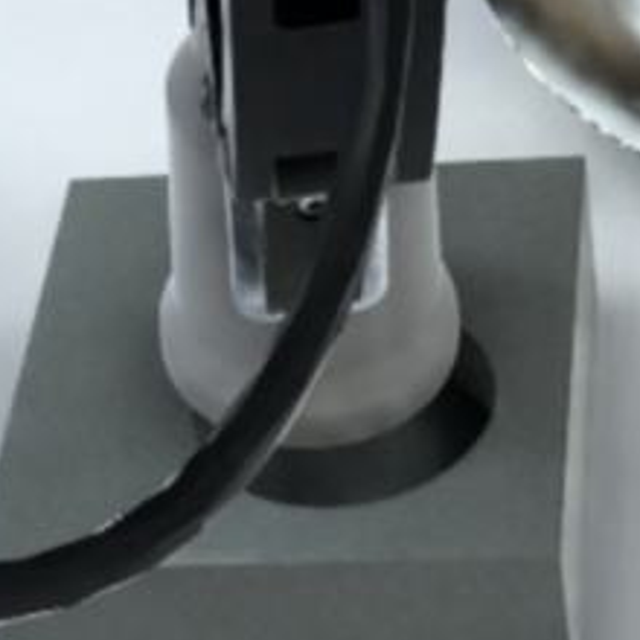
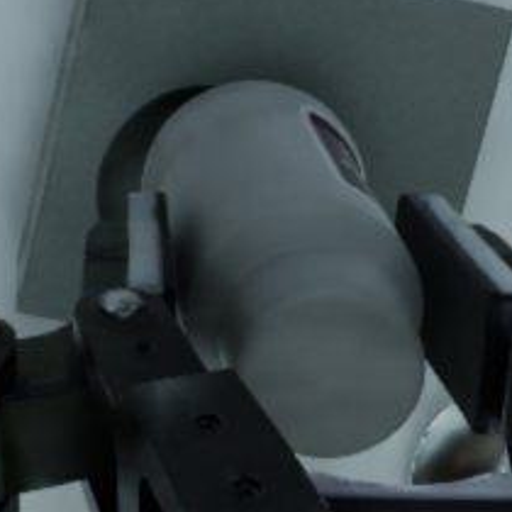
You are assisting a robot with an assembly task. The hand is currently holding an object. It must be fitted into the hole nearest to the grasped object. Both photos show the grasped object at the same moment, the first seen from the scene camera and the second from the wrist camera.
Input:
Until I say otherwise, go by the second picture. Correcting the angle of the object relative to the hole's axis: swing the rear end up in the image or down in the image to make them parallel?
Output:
Up
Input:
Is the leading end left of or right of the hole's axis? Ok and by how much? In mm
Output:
8.6 mm right
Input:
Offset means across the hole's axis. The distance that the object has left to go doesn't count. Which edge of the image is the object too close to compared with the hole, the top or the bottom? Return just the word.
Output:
top
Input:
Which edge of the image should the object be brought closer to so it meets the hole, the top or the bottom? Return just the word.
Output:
bottom
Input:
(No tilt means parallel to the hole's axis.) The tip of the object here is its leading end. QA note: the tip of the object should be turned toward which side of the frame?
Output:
Left
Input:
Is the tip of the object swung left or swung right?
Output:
It's swung right.
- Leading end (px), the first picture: (310, 342)
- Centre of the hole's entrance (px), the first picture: (343, 399)
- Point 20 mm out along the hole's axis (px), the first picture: (325, 301)
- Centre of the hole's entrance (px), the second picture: (203, 191)
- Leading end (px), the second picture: (248, 183)
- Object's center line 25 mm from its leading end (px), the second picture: (268, 233)
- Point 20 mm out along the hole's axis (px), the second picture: (223, 222)
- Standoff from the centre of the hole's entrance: 5.3 mm
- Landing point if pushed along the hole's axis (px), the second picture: (242, 176)
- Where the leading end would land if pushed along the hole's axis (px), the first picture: (314, 367)
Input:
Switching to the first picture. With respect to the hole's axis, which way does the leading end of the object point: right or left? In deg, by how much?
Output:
5 deg left
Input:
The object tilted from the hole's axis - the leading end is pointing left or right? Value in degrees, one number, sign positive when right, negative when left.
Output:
-5
